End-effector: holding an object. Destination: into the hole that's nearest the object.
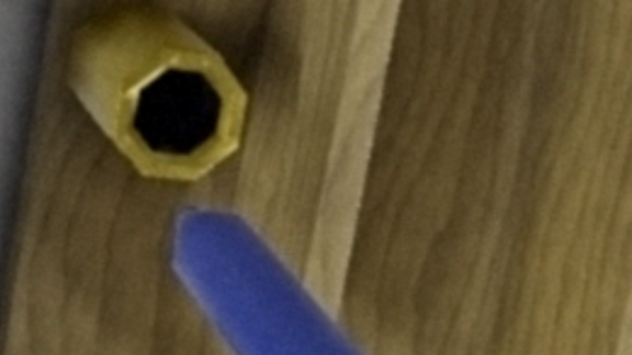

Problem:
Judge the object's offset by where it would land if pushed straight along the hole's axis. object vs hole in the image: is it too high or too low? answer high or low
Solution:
low

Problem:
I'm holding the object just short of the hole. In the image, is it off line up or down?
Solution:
down

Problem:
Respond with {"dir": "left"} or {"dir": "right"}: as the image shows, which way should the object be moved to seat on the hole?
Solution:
{"dir": "right"}
